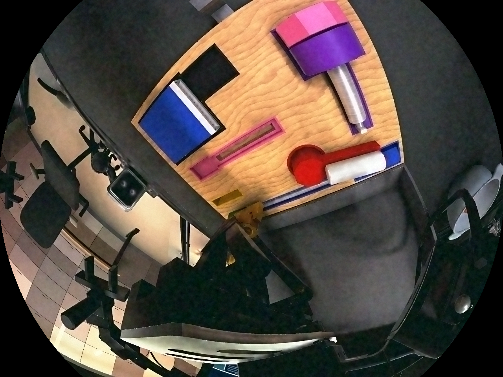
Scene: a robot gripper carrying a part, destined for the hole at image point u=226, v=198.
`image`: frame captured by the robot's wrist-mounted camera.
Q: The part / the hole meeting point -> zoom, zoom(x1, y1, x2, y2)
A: zoom(180, 130, 330, 280)
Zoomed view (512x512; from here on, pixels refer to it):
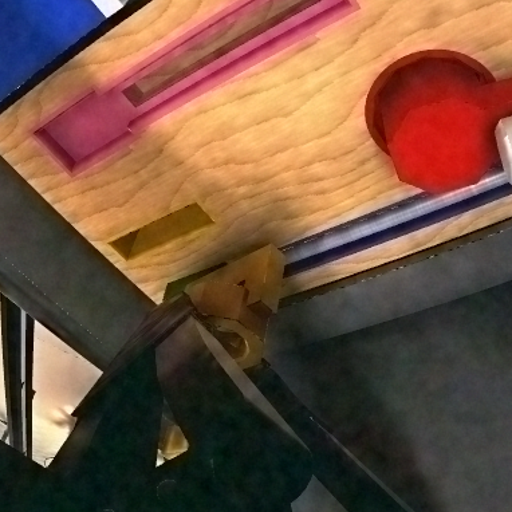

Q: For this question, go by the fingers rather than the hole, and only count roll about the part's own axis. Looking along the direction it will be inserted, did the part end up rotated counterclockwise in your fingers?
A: Yes

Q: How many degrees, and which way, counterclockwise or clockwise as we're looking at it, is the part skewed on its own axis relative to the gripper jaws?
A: 4.9 degrees counterclockwise
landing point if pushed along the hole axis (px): (239, 248)

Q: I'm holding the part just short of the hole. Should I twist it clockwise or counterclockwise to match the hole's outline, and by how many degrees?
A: Clockwise, 5.9 degrees.

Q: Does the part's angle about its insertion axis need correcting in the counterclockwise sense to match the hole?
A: No.
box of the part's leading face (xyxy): [185, 242, 286, 296]
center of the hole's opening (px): (159, 234)
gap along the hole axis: 10 mm
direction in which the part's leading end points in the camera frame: [0.17, -0.64, 0.75]
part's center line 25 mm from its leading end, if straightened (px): (219, 337)
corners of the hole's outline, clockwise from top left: (109, 243), (196, 203), (215, 223), (127, 260)
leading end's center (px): (233, 271)
